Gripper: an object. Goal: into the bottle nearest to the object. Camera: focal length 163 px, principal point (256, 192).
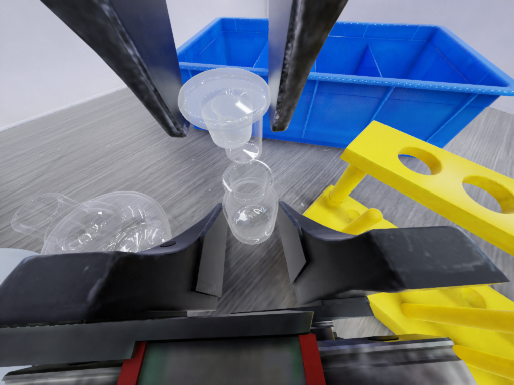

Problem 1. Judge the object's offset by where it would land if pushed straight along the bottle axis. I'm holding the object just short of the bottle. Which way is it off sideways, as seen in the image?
Left.
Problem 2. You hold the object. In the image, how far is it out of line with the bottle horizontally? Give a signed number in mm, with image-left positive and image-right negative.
+5.7 mm
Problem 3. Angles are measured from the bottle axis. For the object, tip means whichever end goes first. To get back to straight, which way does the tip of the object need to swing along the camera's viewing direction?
Toward the camera
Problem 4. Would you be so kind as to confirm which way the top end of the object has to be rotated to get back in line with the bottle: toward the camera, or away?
Away
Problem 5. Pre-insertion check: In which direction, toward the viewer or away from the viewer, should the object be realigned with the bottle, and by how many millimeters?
Toward the viewer, 10.6 mm
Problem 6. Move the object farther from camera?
No
